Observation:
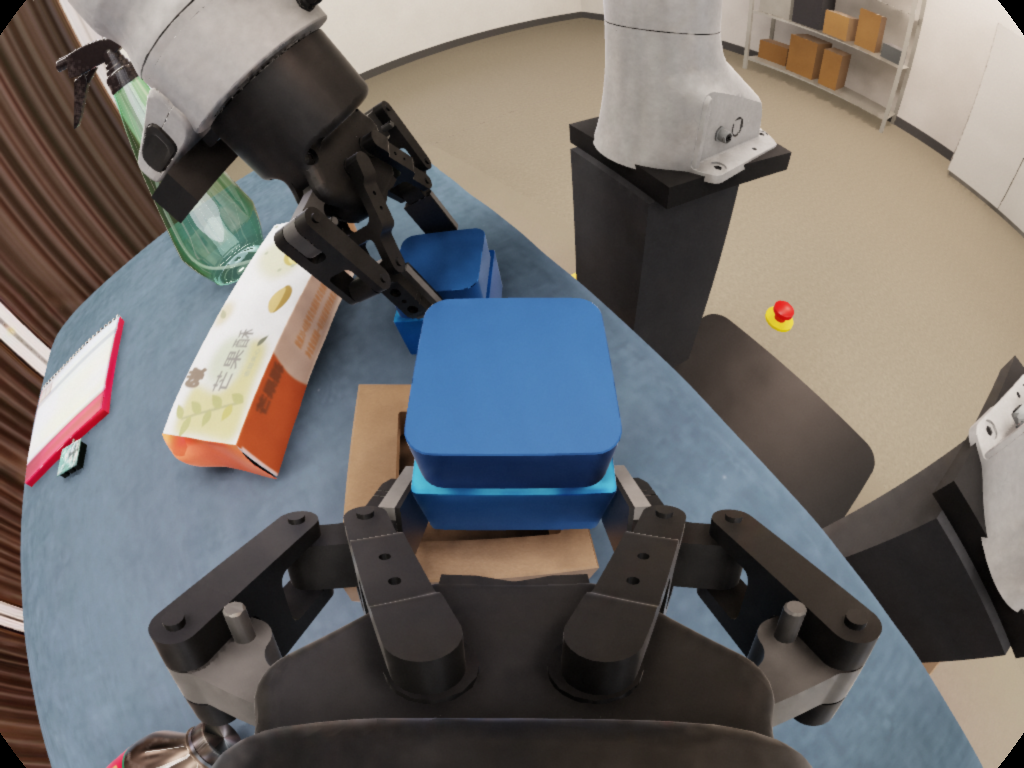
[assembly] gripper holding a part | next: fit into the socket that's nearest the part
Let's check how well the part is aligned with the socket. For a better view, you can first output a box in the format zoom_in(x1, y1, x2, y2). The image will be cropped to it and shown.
zoom_in(320, 250, 750, 680)
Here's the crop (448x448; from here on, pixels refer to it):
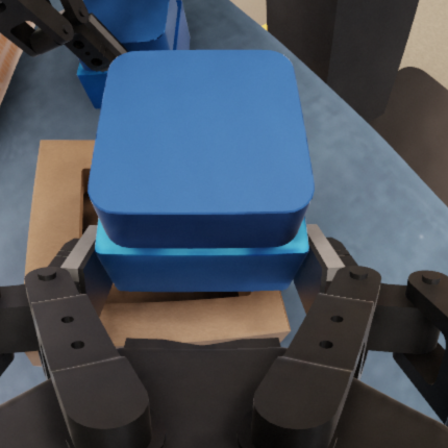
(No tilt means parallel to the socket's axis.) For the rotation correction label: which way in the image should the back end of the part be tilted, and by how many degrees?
Right, 8°
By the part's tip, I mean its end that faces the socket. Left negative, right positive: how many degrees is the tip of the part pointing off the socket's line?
8°
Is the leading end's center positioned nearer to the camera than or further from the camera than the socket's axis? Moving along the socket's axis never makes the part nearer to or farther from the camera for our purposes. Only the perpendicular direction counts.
further
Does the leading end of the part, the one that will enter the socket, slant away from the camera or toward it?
away
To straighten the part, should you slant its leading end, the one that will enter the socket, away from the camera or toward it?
toward
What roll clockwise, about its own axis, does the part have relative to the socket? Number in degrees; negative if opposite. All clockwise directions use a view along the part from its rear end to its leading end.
+8
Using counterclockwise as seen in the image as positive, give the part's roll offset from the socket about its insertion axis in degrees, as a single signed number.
-8
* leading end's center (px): (202, 214)
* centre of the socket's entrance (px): (159, 228)
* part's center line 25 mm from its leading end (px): (201, 182)
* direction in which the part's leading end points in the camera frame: [0.01, 0.59, 0.81]
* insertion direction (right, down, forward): [-0.15, 0.71, 0.69]
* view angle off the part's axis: 27°
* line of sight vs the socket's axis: 34°
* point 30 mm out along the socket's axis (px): (165, 182)
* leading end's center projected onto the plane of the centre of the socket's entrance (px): (197, 231)
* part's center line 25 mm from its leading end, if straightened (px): (213, 173)
